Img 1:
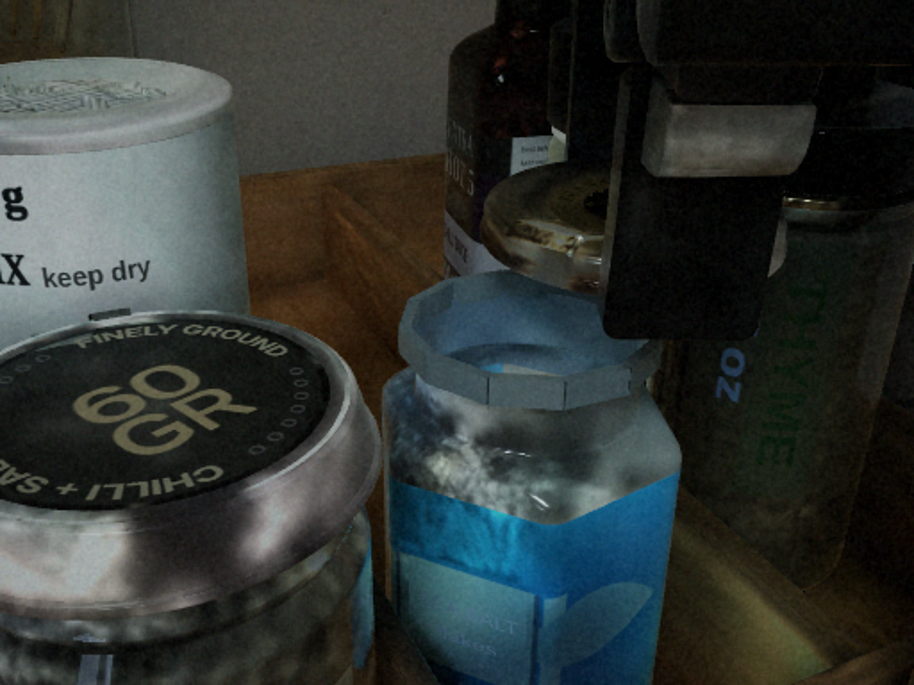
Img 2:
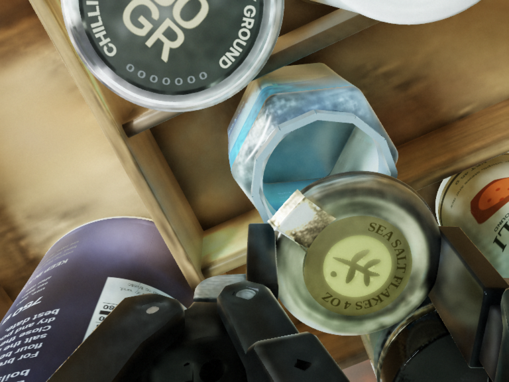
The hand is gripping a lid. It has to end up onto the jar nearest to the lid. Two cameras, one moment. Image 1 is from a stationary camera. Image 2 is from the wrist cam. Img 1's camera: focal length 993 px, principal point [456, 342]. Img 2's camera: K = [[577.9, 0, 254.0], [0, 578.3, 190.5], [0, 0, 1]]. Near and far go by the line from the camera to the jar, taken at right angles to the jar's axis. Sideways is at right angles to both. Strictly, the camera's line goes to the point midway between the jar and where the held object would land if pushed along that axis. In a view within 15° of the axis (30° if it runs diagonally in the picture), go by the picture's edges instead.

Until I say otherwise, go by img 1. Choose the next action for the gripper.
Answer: Move the lid 15.0 mm to the left and 9.2 mm nearer to the camera. Then push it straight on.
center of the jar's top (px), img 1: [530, 318]
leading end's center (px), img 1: [629, 237]
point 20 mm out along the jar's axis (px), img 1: [537, 201]
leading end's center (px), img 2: [352, 252]
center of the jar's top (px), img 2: [324, 185]
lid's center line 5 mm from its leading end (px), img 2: [356, 260]
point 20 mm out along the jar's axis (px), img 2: [337, 211]
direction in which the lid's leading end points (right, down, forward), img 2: [-0.04, -0.34, 0.94]
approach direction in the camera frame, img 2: [-0.05, -0.35, 0.94]
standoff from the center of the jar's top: 11.6 mm
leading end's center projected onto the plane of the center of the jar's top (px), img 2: [344, 235]
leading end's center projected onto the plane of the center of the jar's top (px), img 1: [623, 302]
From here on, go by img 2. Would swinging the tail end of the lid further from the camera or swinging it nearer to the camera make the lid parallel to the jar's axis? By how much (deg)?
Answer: further, 1°
